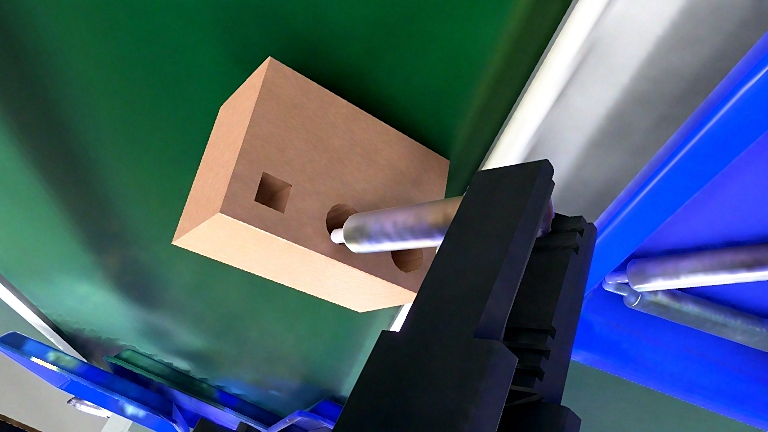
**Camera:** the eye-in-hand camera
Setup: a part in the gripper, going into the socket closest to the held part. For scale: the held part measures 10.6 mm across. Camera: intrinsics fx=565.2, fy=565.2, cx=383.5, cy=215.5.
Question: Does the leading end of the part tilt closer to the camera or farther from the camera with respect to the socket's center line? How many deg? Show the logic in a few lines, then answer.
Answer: If it were straight, the part would be seen about 34° from end-on
It's seen about 39° from end-on
Its back end leans 39 - 34 = 5° farther from the camera, so its leading end points closer to the camera
=> Closer, 5 degrees
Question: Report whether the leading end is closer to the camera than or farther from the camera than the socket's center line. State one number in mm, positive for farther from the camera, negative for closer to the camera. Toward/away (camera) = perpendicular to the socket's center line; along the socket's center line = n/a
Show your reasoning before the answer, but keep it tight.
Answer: Leading end at [334, 236], socket at [345, 224]
Gap along the axis ≈ 2.2 mm
Pushed straight in, it lands at [330, 238]
Its miss has a component of 18.8 px closer to the camera
Scale that way ≈ 2.88 px/mm
Offset = 18.8 / 2.88 = 6.5 mm
=> -6.5
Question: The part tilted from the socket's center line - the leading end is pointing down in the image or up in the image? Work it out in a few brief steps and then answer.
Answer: Leading end at [334, 236]
30 mm back along its center line: [412, 226]
If it were straight, that would be at [399, 210]
The difference has a component of 19.7 px down in the image
At about 4.15 px/mm, that's 19.7 / 4.15 = 4.7 mm
Its back end leans asin(4.7 / 30) = 9° that way, so its leading end points up in the image
=> Up
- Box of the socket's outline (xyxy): [326, 203, 363, 246]
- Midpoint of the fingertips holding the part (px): [536, 203]
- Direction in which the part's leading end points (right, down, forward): [-0.69, 0.11, 0.71]
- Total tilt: 10 degrees
